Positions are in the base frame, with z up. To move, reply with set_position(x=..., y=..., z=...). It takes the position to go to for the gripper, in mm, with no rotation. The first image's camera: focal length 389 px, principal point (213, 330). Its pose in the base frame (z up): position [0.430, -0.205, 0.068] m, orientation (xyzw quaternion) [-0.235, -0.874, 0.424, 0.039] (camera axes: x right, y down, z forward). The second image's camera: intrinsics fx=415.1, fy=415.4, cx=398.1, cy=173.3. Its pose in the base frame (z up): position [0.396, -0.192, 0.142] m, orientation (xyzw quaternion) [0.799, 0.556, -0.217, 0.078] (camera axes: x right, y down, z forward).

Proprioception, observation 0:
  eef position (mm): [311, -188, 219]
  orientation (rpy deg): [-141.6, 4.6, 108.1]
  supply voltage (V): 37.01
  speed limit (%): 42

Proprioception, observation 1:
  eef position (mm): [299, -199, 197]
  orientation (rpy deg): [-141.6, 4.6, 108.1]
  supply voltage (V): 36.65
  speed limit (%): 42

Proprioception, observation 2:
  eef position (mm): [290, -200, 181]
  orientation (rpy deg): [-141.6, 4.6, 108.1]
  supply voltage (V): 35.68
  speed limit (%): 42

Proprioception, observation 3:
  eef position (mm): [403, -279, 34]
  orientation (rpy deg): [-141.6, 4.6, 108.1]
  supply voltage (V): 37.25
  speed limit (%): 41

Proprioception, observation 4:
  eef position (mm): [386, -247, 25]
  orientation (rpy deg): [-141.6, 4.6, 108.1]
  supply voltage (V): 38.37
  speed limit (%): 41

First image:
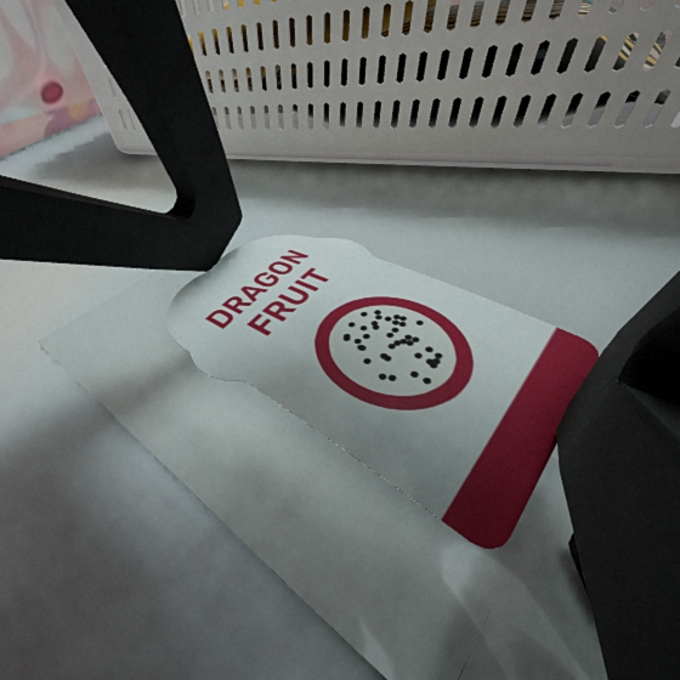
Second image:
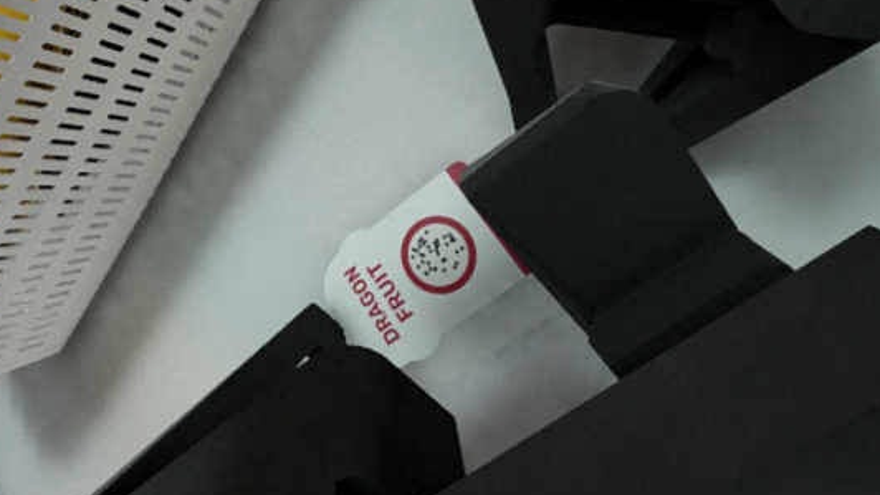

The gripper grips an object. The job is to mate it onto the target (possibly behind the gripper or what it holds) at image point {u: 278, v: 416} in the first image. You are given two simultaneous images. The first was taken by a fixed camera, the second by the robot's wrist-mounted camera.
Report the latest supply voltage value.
38.37 V
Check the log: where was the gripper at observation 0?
[311, -188, 219]
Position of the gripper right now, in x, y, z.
[386, -247, 25]
